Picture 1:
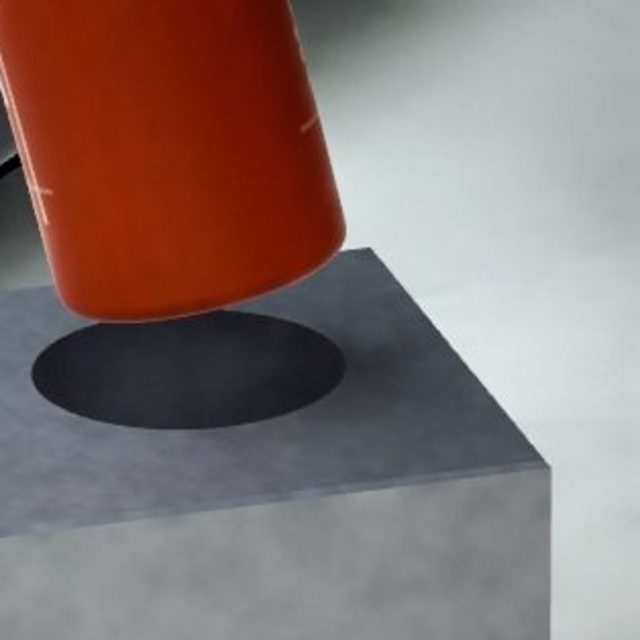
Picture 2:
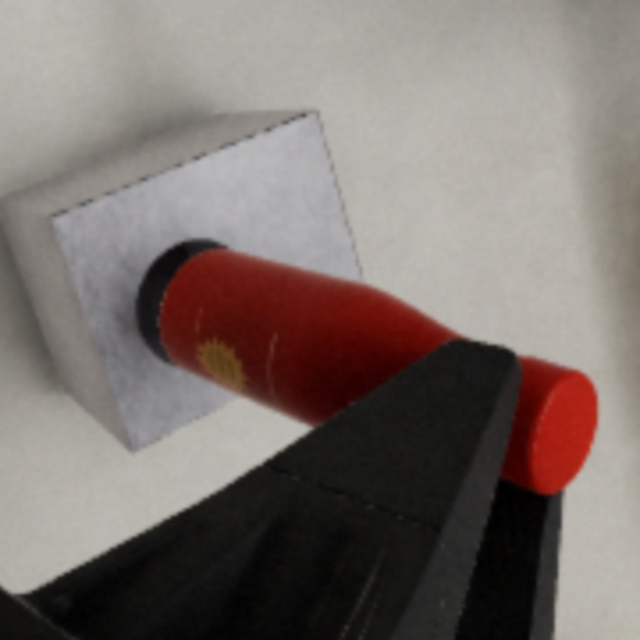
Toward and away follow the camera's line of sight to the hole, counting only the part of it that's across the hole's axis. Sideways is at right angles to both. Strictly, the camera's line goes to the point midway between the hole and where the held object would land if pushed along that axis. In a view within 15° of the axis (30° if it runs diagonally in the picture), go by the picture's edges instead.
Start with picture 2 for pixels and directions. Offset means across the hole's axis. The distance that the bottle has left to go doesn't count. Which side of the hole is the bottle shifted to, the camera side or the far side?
The camera side, 2.3 mm.

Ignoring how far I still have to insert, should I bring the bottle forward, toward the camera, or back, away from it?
I should bring it back.

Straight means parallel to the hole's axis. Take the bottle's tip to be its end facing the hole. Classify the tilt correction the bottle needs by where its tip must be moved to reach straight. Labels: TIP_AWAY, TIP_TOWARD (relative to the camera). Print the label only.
TIP_AWAY

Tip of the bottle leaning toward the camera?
Yes

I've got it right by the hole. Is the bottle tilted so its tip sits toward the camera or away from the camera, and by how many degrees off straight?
Tip toward the camera, 14°
